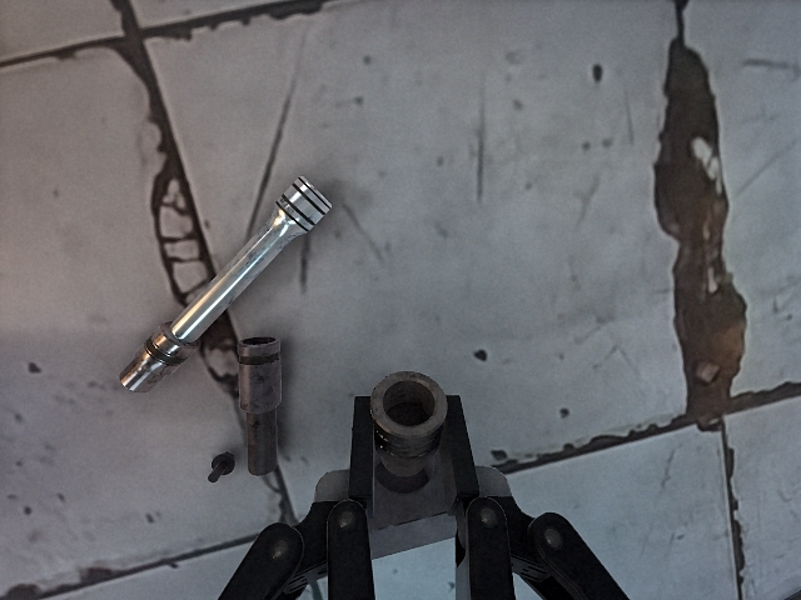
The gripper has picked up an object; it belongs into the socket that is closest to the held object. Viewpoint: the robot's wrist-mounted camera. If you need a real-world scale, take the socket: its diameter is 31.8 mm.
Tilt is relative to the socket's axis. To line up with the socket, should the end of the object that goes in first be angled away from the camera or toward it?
toward
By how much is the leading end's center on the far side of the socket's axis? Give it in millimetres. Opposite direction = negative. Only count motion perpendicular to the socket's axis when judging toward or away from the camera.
0.1
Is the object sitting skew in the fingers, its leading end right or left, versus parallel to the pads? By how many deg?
Right, 0.2°
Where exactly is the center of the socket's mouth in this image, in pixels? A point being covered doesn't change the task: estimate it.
(402, 458)
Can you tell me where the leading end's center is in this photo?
(404, 452)
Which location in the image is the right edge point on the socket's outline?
(434, 463)
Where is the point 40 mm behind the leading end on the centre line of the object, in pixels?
(408, 404)
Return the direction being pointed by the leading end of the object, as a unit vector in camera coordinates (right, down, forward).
[-0.04, 0.79, 0.62]
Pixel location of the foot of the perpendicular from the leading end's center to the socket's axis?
(403, 452)
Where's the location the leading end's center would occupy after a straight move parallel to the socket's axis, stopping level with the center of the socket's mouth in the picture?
(403, 458)
